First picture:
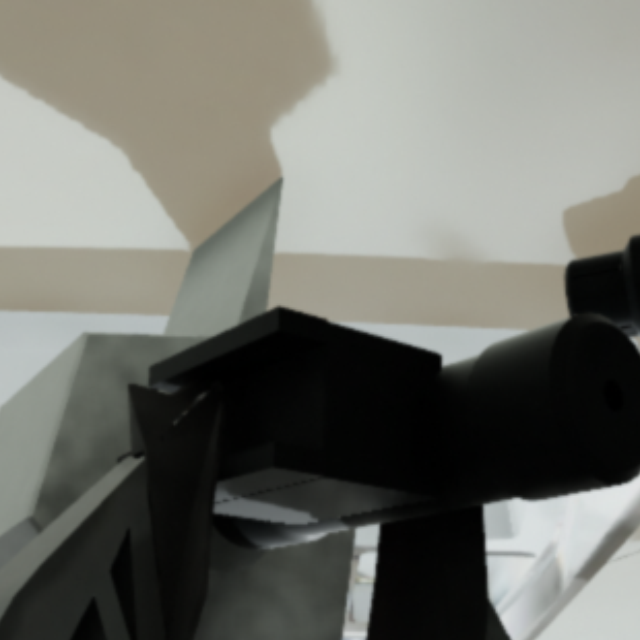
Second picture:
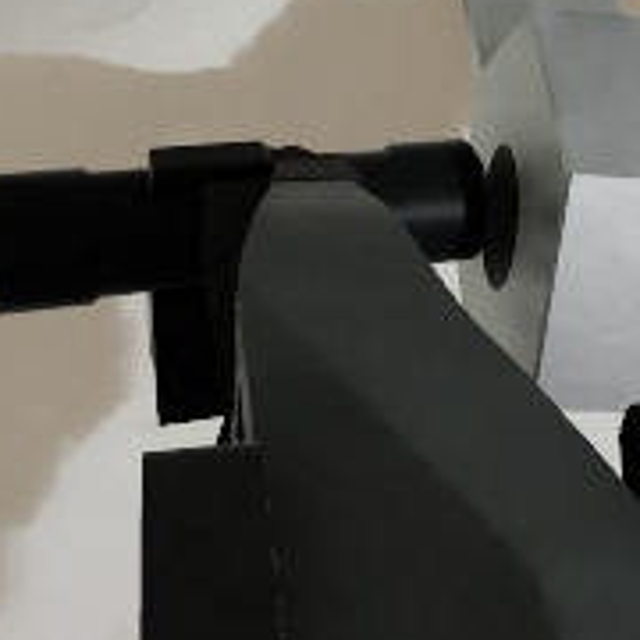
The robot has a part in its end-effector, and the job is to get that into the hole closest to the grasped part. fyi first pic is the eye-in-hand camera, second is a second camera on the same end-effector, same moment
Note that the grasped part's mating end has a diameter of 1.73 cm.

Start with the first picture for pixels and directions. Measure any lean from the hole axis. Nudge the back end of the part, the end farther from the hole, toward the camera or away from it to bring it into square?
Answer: Away from it
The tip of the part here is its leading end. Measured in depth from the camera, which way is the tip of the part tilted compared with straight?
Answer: Away from the camera
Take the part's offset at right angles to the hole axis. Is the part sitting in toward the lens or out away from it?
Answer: out
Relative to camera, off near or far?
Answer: Far
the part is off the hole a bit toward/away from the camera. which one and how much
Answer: away, 2.5 mm
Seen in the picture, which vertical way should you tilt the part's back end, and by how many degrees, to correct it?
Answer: Up, 8°
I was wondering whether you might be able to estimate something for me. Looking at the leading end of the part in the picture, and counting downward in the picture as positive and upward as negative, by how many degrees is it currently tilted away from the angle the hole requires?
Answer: -8°
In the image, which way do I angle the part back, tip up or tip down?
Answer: Tip down
